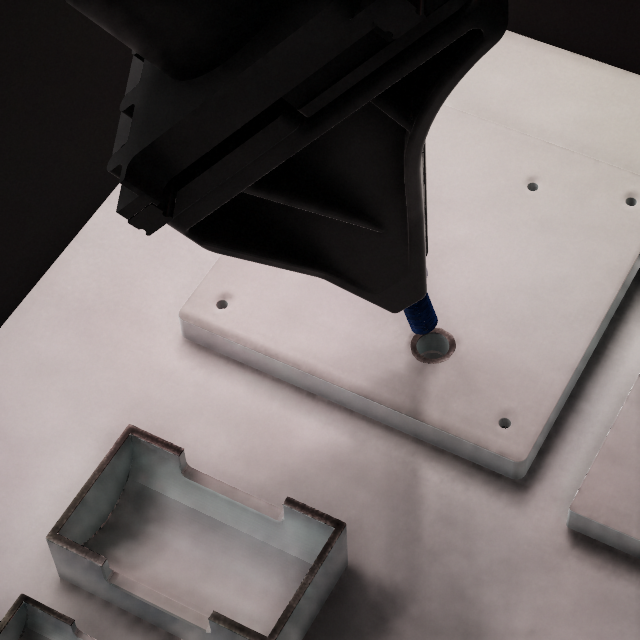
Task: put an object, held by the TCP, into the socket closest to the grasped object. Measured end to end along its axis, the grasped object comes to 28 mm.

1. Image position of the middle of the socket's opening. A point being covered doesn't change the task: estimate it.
(432, 345)

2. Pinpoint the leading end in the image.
(424, 324)

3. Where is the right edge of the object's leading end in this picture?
(438, 321)

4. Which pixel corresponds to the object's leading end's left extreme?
(410, 326)

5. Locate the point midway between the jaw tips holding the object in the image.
(412, 280)

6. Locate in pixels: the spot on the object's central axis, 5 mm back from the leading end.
(419, 312)

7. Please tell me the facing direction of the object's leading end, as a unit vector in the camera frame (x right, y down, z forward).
[0.30, 0.62, 0.72]

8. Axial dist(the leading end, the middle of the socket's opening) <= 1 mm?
no

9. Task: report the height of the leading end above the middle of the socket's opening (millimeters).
6.5 mm

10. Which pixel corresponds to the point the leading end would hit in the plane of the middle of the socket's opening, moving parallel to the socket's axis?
(424, 337)

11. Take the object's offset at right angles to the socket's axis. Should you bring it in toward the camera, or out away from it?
In toward the camera

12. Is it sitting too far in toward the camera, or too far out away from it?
Too far out away from it

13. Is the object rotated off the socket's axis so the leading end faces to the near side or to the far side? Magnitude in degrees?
near side, 3°

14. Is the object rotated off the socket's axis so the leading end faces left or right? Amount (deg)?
right, 15°
